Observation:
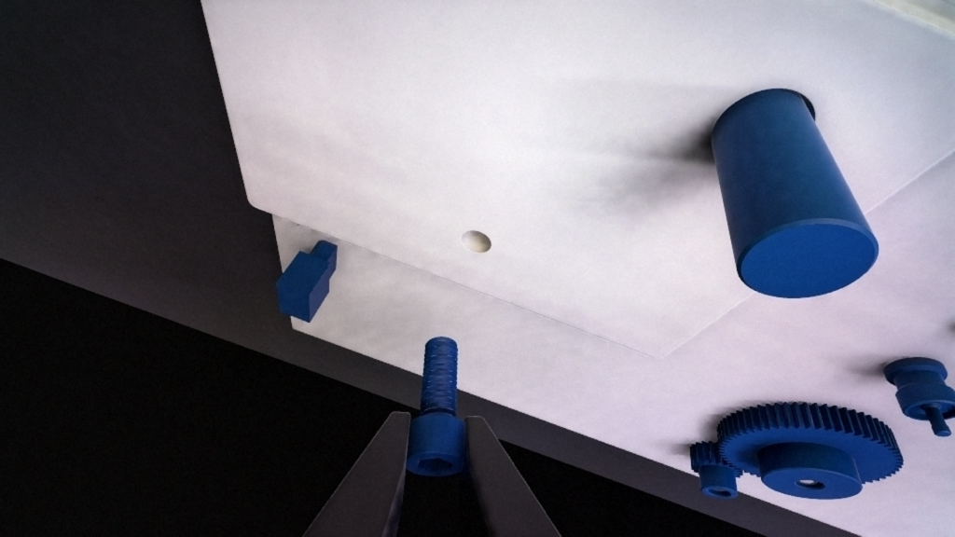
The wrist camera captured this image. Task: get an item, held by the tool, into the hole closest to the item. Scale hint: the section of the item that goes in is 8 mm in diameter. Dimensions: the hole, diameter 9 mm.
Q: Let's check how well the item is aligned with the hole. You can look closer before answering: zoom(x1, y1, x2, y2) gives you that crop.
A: zoom(270, 190, 570, 490)
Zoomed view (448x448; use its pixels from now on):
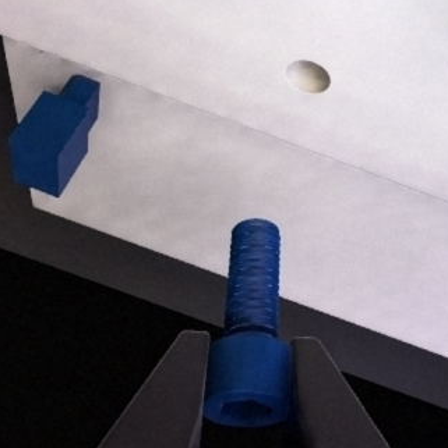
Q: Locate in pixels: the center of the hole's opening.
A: (307, 77)
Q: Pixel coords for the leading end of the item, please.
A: (256, 232)
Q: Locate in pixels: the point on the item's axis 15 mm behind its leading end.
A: (251, 317)
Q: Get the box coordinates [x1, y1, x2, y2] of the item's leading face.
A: [231, 218, 280, 246]
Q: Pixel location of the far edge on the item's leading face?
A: (252, 246)
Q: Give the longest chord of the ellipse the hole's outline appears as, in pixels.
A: 45
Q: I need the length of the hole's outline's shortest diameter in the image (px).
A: 31
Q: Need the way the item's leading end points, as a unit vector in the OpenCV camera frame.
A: [-0.02, -0.71, 0.70]
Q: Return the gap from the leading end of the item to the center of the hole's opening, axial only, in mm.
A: 35
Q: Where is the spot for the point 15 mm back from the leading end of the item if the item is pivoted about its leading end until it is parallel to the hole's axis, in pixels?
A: (225, 317)
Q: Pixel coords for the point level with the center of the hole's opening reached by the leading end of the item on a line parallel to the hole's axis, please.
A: (309, 84)
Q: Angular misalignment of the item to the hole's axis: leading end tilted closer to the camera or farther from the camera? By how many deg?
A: 7° farther
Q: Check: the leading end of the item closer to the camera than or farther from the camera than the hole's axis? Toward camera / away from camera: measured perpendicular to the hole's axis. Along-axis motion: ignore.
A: Farther
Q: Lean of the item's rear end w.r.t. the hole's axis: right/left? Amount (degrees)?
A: 14° right
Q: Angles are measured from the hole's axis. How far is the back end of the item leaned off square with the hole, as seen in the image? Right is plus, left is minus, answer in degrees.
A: 14°
